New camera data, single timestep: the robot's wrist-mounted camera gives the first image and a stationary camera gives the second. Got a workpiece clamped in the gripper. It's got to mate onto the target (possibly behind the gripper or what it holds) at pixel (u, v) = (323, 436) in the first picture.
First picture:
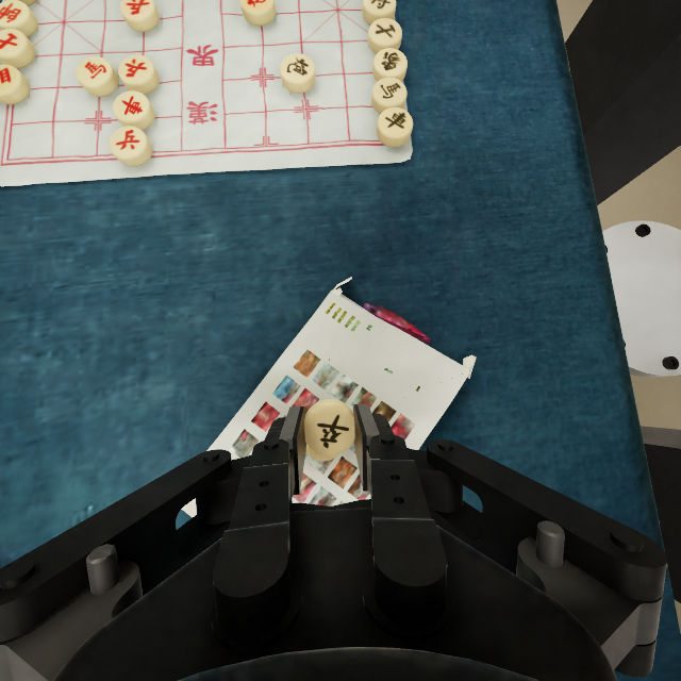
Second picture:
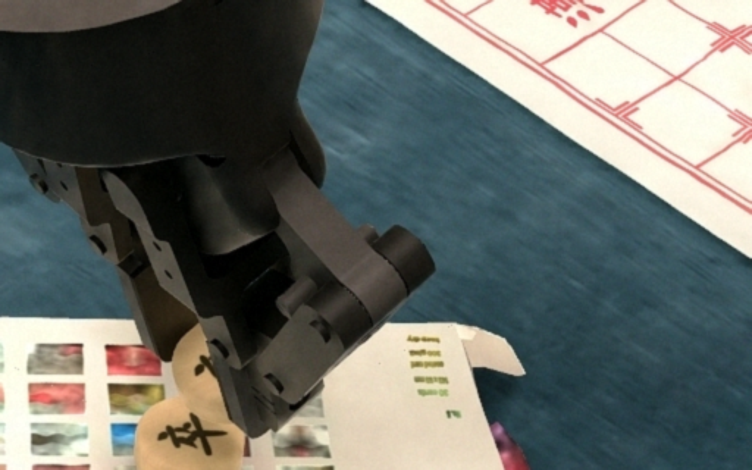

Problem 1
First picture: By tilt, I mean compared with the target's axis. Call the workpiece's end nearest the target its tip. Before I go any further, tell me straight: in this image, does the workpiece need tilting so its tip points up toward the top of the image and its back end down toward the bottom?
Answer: No
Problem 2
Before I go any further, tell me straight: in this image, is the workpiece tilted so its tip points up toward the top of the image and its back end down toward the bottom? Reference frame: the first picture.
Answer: Yes
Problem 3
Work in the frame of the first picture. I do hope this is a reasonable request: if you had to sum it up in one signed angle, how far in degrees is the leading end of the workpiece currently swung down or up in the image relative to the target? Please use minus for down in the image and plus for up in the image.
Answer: +17°
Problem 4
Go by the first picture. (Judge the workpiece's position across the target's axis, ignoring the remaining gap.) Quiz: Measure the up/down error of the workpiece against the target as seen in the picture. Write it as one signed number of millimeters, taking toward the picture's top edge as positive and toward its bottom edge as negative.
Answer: +8.2 mm
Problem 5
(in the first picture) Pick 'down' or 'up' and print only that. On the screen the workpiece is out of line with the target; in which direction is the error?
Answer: up
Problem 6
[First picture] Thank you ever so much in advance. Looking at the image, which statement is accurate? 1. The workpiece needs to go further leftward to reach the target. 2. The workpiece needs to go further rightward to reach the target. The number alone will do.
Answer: 1
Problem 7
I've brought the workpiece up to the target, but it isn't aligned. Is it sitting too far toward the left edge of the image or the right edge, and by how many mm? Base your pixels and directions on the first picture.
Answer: The right edge, 3.4 mm
